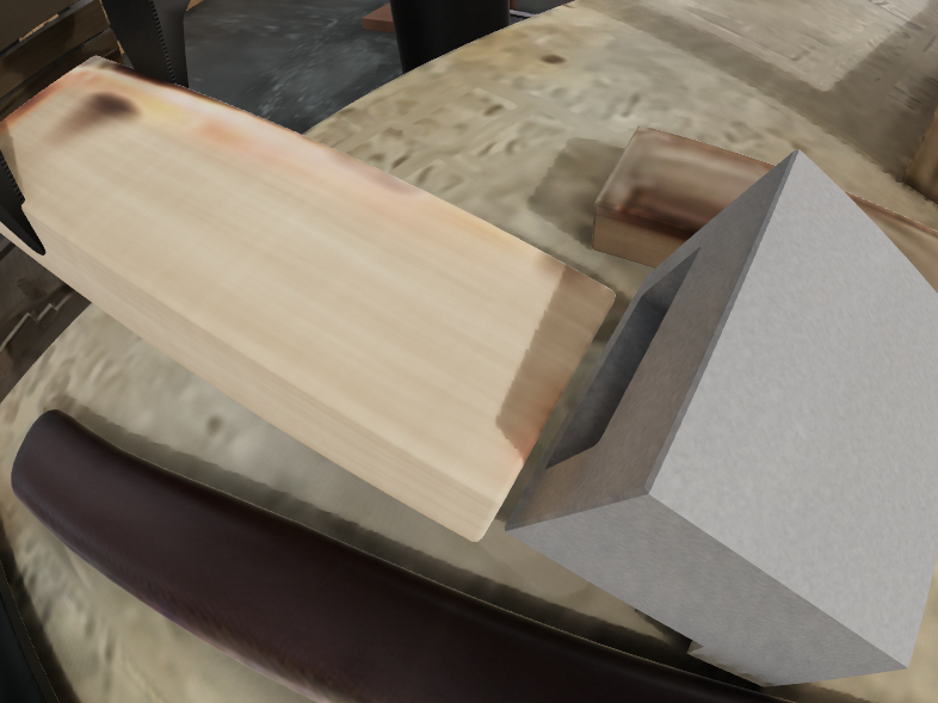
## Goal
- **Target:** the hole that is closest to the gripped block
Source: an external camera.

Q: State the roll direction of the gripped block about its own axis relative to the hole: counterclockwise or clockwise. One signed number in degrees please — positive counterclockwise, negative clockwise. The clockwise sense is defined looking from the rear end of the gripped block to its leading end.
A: +9
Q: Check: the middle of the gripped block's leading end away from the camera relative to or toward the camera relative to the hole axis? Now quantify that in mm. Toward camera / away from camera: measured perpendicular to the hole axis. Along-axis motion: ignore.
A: Toward, 7.2 mm
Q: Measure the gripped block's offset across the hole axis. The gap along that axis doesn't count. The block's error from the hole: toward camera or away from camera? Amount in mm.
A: Toward camera, 7.2 mm.
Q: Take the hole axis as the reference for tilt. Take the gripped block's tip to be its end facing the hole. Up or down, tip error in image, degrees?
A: Up 5°
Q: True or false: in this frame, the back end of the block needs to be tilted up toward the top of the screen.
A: True
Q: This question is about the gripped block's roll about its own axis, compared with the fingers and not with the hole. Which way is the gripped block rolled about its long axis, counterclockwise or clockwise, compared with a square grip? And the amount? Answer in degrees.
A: Clockwise, 2 degrees
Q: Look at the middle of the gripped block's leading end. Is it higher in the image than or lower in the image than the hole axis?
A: Lower
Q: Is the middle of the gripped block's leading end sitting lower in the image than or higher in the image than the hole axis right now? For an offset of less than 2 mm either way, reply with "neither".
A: Lower
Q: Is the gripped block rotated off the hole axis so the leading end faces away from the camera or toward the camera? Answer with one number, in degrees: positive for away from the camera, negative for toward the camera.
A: -8
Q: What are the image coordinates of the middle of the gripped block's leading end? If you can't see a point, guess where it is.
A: [549, 415]
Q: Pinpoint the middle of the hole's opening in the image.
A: [624, 354]
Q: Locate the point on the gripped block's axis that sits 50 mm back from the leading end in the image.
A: [316, 286]
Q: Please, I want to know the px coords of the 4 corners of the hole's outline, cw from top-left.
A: [642, 294], [702, 244], [597, 444], [543, 470]
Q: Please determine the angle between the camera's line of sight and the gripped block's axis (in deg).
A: 89 degrees
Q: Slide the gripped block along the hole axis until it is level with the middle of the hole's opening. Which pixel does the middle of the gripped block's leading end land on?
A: [578, 434]
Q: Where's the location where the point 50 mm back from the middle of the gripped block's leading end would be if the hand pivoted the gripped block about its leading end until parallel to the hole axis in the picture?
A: [316, 258]
